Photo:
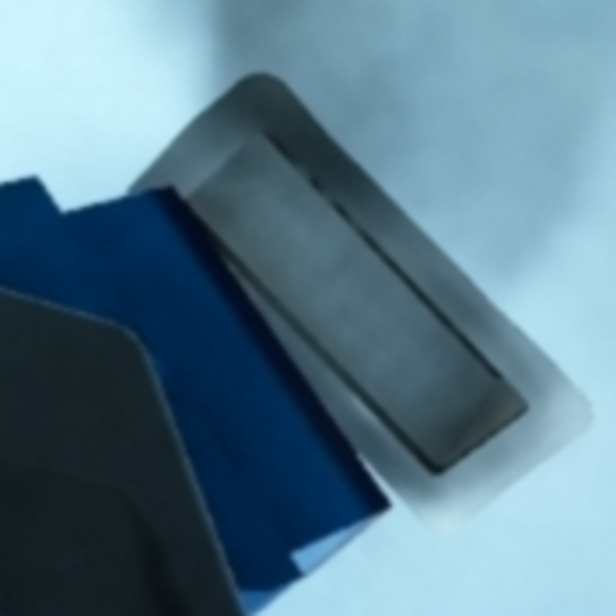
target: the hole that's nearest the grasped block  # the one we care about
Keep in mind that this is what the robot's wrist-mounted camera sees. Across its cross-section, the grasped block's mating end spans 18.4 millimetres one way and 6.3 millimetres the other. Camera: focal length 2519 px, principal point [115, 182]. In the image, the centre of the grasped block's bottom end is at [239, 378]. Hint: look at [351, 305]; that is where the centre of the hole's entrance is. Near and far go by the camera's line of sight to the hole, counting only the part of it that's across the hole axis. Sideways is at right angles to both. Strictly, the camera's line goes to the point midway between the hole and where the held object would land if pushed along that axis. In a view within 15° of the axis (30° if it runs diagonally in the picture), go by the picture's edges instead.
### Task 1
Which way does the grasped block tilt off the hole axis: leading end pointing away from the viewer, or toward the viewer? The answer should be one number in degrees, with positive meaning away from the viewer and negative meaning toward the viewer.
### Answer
3
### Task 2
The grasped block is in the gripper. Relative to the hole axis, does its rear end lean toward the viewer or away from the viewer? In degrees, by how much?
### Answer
3 degrees toward
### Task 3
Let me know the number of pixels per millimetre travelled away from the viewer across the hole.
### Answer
16.3
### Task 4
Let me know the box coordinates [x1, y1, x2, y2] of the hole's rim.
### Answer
[174, 123, 534, 480]
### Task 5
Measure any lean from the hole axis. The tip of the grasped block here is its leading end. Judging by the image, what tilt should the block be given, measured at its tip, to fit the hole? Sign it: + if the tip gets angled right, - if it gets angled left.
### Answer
-19°
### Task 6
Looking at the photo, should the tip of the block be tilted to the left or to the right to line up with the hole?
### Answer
To the left.
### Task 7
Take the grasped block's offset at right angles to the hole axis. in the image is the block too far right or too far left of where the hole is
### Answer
too far left
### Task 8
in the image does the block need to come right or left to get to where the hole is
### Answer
right
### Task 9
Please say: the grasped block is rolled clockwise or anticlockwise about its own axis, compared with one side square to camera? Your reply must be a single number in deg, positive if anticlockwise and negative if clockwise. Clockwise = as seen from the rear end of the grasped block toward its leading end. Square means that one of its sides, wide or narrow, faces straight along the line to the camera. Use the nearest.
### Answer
18
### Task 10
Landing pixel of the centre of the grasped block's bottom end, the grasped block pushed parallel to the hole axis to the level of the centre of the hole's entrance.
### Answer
[325, 273]
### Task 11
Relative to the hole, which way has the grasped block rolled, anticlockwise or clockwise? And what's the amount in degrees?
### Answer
3 degrees anticlockwise
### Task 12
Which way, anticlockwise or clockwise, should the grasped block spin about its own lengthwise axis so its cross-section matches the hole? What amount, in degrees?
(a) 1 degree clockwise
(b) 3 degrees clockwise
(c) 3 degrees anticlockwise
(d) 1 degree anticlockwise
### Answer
b
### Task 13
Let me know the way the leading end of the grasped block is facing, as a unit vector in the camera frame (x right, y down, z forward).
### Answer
[0.63, -0.15, 0.76]
